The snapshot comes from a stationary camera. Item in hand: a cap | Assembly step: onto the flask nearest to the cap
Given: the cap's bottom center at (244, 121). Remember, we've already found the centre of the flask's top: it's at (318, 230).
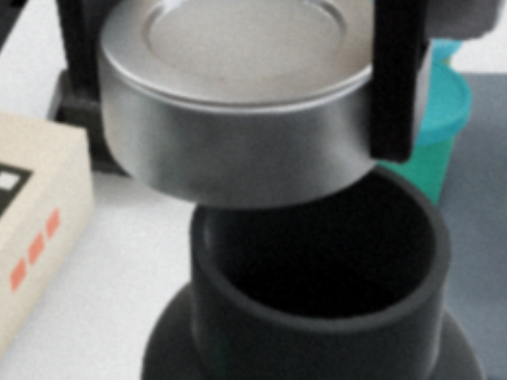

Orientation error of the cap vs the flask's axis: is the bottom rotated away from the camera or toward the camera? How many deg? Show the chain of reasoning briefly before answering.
Bottom at (244, 121)
20 mm back along its center line: (243, 34)
If it were straight, that would be at (244, 37)
The difference has a component of 3.5 px away from the camera
At about 2.85 px/mm, that's 3.5 / 2.85 = 1.2 mm
Its upper end leans asin(1.2 / 20) = 3° that way, so its bottom points toward the camera
=> toward, 3 degrees

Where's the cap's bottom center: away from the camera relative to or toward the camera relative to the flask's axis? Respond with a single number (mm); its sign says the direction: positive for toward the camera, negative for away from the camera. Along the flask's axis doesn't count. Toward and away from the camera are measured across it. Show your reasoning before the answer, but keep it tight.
Bottom at (244, 121), flask at (318, 230)
Gap along the axis ≈ 11.1 mm
Pushed straight on, it lands at (244, 164)
Its miss has a component of 62.4 px away from the camera
Scale that way ≈ 3.41 px/mm
Offset = 62.4 / 3.41 = 18.3 mm
=> -18.3
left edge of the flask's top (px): (188, 223)
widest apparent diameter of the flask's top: 264 px
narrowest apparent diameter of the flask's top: 180 px
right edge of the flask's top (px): (452, 237)
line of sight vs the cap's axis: 56 degrees
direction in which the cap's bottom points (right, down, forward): [0.07, 0.87, 0.48]
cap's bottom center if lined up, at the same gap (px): (320, 185)
